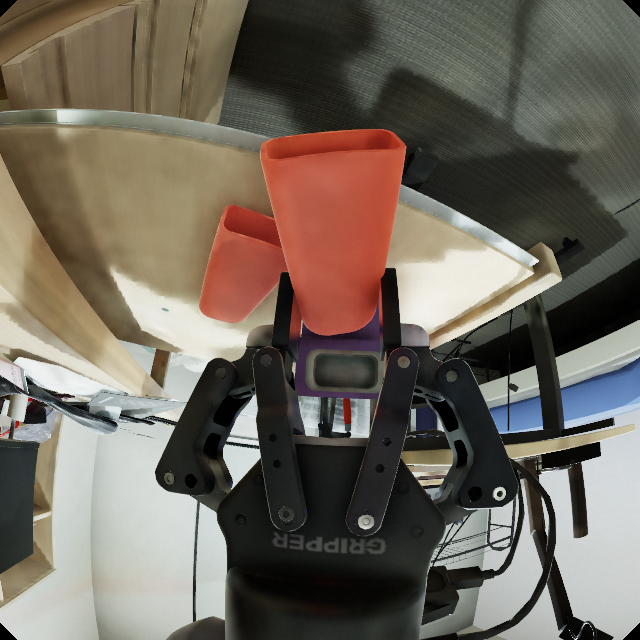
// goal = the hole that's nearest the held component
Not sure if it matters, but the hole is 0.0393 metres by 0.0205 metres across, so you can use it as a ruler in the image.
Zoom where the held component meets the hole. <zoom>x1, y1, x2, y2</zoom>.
<zoom>140, 40, 500, 400</zoom>
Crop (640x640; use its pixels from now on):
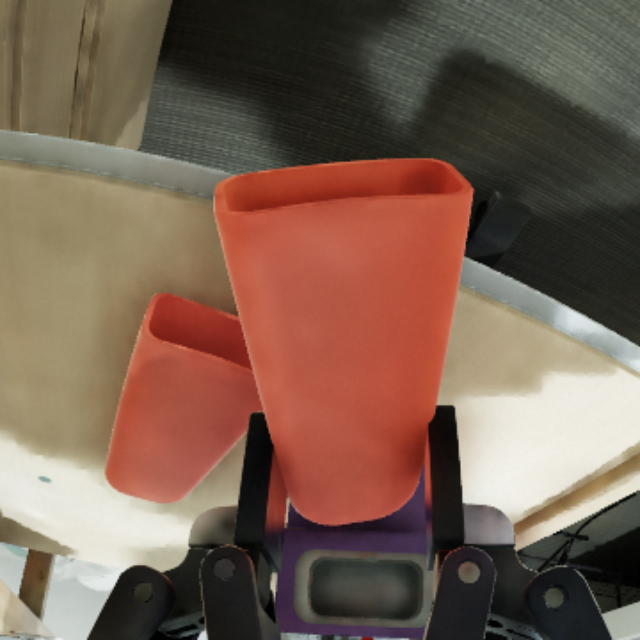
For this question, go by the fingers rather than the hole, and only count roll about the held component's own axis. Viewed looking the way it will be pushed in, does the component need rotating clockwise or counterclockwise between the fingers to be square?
clockwise
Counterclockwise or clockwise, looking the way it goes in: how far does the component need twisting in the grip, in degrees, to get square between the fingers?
clockwise, 11.4 degrees
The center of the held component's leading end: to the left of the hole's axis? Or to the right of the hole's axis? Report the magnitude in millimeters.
left, 5 mm
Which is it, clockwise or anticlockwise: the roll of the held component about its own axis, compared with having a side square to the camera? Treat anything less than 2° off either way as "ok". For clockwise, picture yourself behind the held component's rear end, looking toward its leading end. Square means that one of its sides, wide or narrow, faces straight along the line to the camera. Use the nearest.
anticlockwise
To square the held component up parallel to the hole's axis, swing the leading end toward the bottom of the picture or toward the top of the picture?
up
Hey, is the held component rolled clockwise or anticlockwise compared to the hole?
anticlockwise
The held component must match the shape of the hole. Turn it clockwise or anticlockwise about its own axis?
clockwise
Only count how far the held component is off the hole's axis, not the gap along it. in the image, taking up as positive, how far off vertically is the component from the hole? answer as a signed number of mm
+26 mm
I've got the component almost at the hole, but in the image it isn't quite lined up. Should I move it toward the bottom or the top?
bottom
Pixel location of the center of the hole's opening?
(365, 588)
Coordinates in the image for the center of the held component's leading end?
(352, 504)
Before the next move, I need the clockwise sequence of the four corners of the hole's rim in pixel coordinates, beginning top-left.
(309, 556), (424, 560), (422, 620), (306, 616)
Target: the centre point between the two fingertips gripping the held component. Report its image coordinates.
(354, 425)
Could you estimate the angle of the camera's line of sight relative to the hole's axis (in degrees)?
3.1°
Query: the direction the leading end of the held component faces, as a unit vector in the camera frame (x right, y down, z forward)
[0.06, 0.56, 0.82]
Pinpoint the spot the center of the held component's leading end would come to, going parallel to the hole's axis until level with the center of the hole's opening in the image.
(351, 514)
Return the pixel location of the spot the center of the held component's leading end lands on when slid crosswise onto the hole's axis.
(367, 586)
